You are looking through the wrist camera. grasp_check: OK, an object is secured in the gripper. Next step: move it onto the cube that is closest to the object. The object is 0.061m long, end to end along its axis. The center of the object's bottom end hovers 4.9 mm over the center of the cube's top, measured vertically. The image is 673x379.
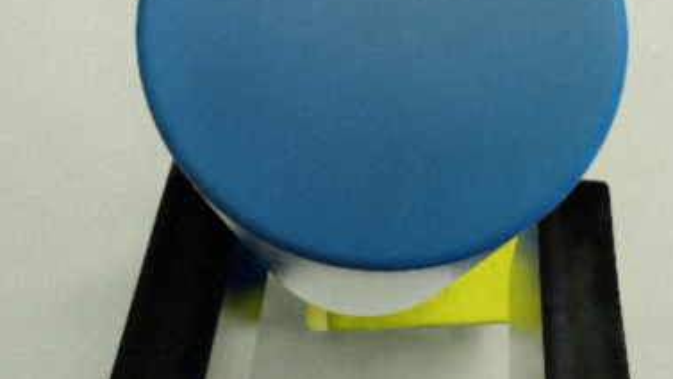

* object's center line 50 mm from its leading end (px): (390, 73)
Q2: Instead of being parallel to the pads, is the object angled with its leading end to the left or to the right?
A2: left
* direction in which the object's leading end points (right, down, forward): [-0.10, 0.29, 0.95]
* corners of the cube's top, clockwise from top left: (323, 104), (532, 106), (547, 322), (326, 333)
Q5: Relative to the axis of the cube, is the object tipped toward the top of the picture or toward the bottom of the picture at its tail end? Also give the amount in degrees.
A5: up, 1°
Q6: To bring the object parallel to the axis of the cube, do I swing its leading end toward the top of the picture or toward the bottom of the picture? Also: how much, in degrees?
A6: up, 1°
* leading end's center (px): (368, 188)
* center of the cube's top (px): (435, 213)
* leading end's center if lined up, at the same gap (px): (444, 209)
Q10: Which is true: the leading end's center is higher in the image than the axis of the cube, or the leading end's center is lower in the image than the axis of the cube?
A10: higher
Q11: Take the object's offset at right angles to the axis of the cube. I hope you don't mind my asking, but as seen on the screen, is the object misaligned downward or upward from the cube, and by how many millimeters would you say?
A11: Upward, 2 mm
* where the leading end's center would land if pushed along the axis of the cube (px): (362, 193)
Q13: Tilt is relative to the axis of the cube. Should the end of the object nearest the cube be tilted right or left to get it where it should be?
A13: left
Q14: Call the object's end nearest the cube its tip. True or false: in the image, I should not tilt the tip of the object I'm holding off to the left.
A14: False
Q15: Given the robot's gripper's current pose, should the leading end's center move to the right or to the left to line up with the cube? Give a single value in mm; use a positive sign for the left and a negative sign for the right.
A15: -9
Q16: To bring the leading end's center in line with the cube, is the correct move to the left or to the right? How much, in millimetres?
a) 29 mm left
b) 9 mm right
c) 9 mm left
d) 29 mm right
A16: b
